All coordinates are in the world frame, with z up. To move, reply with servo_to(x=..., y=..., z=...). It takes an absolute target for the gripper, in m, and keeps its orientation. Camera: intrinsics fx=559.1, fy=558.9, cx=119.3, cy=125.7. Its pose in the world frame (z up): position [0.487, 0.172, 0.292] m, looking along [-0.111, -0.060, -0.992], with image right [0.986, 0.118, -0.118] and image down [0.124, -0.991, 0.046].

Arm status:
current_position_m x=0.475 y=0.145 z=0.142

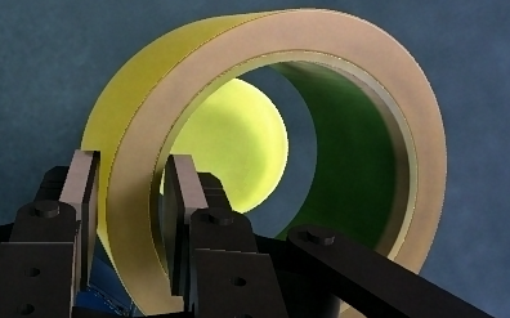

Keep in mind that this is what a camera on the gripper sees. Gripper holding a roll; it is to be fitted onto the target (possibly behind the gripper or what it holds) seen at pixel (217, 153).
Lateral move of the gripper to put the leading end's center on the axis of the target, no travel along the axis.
servo_to(x=0.475, y=0.145, z=0.142)
